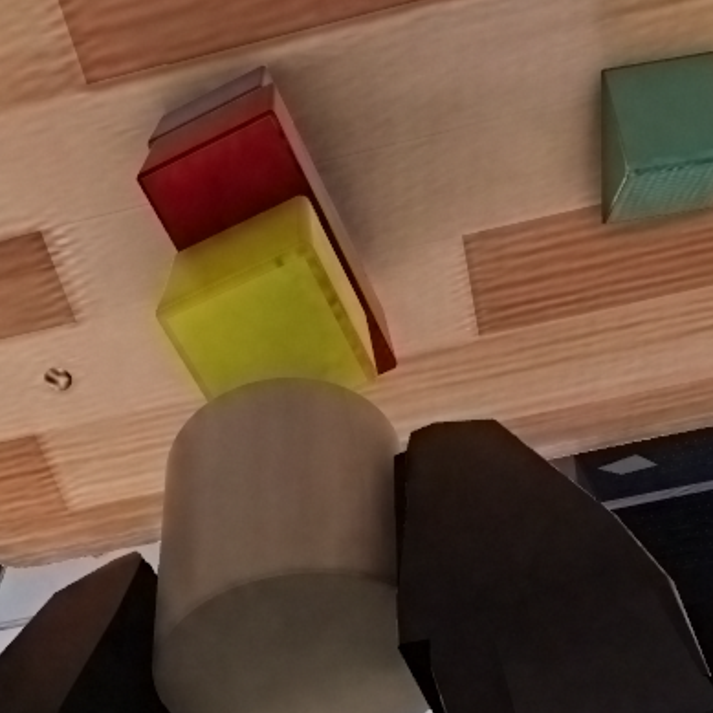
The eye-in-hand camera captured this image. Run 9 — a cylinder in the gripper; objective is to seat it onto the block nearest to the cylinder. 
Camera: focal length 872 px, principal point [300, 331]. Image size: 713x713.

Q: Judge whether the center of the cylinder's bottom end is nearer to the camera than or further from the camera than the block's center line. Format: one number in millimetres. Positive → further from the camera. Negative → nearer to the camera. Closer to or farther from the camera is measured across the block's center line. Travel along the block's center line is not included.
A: -5.6
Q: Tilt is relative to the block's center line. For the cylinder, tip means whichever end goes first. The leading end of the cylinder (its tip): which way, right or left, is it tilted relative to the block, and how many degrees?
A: Left, 4.3°
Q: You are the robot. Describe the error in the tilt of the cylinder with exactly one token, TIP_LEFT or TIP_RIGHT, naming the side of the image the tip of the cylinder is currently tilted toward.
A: TIP_LEFT
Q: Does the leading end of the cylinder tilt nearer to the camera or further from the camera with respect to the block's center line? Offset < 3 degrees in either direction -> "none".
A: Nearer
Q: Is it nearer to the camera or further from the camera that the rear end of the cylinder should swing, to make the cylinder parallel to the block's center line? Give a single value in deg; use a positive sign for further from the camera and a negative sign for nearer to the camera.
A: -6.1
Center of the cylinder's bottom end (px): [285, 471]
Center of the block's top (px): [267, 351]
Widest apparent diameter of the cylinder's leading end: 237 px
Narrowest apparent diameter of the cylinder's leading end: 179 px
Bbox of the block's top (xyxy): [150, 244, 379, 447]
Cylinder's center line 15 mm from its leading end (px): [294, 563]
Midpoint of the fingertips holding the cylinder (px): [305, 556]
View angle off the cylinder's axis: 41.7 degrees
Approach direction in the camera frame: [-0.01, -0.44, 0.90]
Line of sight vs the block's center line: 27.6 degrees
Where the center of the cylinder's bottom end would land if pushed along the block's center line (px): [286, 322]
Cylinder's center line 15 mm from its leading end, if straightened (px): [284, 552]
